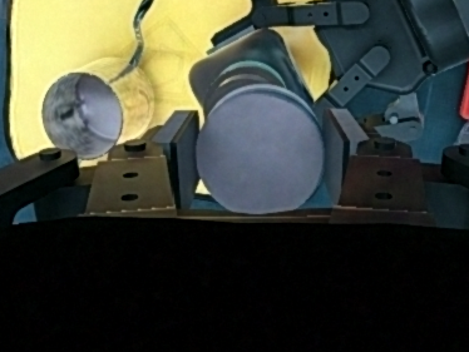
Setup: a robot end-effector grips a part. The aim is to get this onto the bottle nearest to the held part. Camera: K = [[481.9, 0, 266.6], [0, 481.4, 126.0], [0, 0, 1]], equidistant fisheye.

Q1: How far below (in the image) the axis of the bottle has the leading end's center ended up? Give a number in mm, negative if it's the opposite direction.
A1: 2.5
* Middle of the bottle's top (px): (244, 119)
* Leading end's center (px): (261, 142)
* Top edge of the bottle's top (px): (244, 78)
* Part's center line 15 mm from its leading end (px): (261, 153)
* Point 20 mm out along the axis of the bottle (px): (241, 130)
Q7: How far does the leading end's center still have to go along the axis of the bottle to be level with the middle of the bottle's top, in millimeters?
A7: Hard to tell when looking along the axis: probably 18 to 38 mm. A look from the side would help.
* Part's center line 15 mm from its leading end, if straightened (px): (260, 154)
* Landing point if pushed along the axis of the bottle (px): (263, 125)
